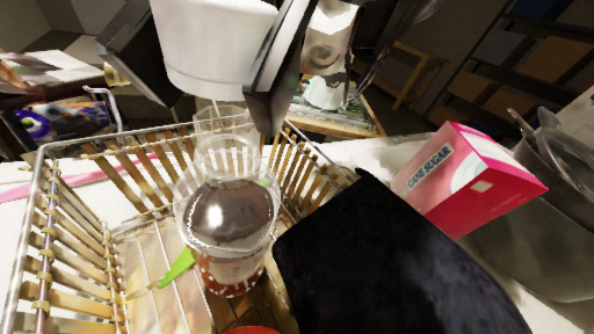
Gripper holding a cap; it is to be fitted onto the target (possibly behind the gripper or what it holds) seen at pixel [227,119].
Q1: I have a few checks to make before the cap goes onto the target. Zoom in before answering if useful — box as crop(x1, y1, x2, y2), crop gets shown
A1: crop(110, 0, 340, 230)
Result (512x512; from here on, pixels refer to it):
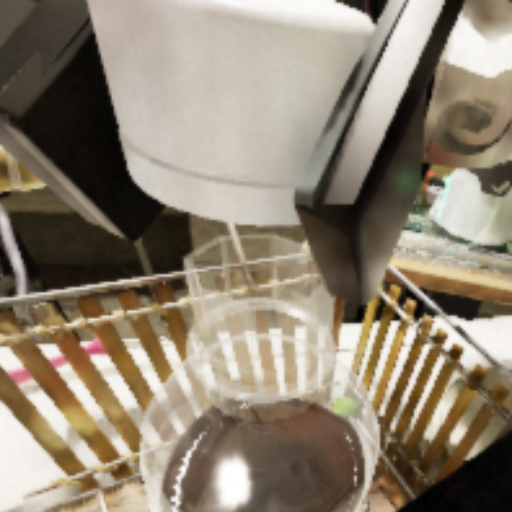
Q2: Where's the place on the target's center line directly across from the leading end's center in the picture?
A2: (256,156)
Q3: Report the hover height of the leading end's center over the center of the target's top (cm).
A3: 1.91
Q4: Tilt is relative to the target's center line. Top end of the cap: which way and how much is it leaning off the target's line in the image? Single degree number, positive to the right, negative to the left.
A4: -2°
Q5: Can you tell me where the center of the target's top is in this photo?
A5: (262,267)
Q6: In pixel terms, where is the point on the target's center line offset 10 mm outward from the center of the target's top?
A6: (259,214)
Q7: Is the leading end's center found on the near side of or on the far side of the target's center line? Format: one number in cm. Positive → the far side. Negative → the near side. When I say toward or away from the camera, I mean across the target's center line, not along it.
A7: -0.69
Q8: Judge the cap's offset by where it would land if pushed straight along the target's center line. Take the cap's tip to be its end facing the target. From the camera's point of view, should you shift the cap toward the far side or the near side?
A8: The far side
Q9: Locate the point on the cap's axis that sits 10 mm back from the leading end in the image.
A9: (249,89)
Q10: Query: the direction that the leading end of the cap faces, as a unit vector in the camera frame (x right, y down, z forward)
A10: [-0.18, 0.70, 0.69]
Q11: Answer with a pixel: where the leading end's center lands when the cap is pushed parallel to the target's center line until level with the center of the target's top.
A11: (262,288)
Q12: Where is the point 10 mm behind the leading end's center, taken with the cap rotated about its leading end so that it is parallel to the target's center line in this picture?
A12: (252,90)
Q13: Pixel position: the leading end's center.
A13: (256,173)
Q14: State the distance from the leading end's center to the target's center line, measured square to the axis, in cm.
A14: 0.69
